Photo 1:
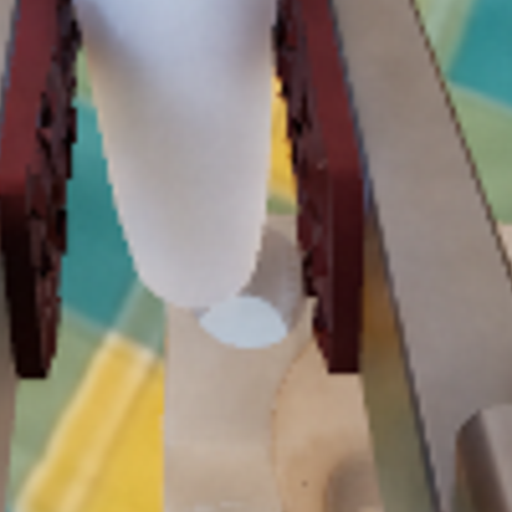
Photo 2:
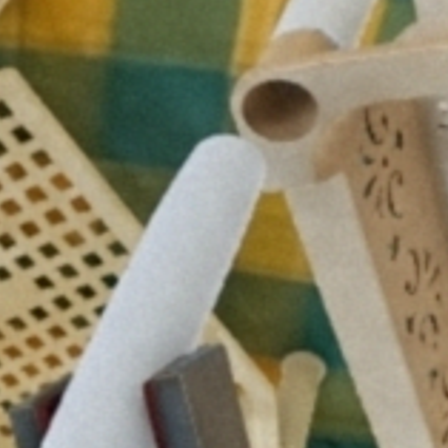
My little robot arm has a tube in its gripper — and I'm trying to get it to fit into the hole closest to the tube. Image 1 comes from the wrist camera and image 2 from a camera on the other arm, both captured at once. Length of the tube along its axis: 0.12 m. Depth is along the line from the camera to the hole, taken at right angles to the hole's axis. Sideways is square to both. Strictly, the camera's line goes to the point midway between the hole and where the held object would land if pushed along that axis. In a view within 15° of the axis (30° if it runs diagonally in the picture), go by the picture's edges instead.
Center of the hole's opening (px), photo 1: (246, 283)
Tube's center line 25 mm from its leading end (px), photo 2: (190, 244)
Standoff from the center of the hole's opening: 16.2 mm
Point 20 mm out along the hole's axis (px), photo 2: (255, 169)

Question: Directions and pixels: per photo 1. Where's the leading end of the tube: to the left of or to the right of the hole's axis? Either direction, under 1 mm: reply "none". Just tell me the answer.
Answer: Left
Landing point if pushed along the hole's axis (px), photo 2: (249, 118)

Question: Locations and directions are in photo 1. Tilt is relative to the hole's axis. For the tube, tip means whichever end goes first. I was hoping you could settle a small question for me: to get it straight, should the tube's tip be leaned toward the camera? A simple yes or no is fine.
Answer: No

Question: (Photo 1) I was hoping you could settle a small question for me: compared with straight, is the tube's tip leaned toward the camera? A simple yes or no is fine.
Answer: Yes
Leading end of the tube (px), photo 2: (229, 165)
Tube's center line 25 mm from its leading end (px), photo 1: (188, 166)
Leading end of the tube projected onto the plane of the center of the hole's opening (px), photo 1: (195, 284)
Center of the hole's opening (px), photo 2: (280, 110)
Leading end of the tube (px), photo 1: (194, 247)
